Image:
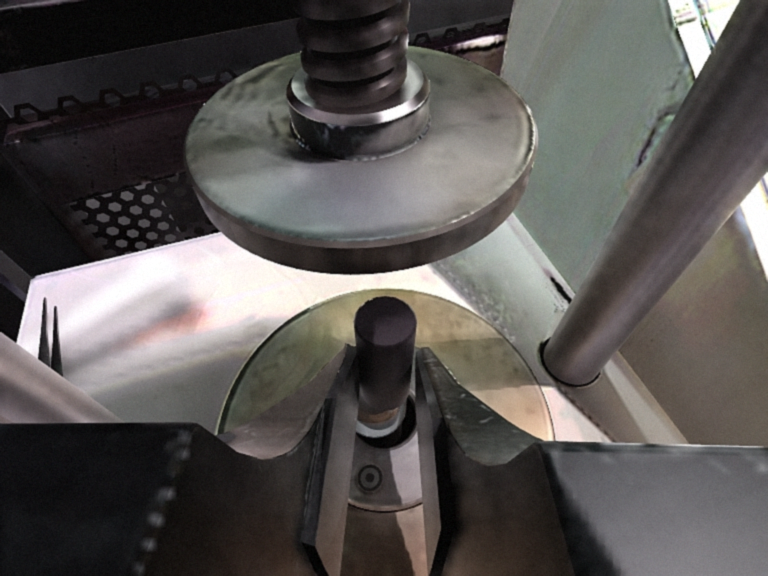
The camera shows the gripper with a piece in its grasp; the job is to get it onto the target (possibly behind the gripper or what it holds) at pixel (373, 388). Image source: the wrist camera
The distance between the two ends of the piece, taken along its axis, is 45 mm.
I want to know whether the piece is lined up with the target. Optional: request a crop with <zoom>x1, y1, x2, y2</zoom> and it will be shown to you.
<zoom>330, 270, 490, 430</zoom>
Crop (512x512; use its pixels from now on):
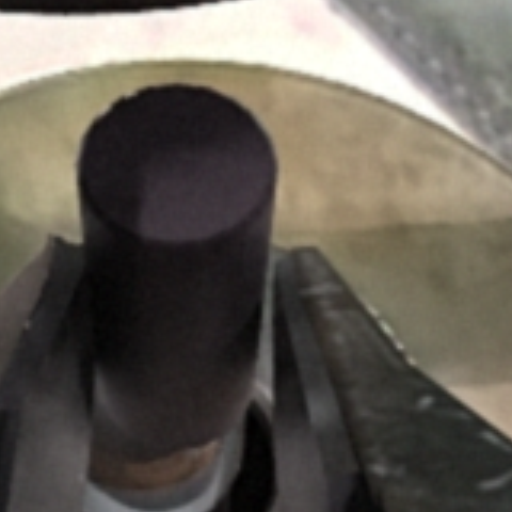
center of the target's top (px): [138, 380]
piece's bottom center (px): [176, 377]
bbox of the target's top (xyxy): [34, 286, 244, 483]
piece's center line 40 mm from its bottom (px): [176, 189]
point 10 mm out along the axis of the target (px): [134, 341]
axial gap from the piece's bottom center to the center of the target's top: 0.6 mm
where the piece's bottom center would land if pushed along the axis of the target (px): [176, 379]
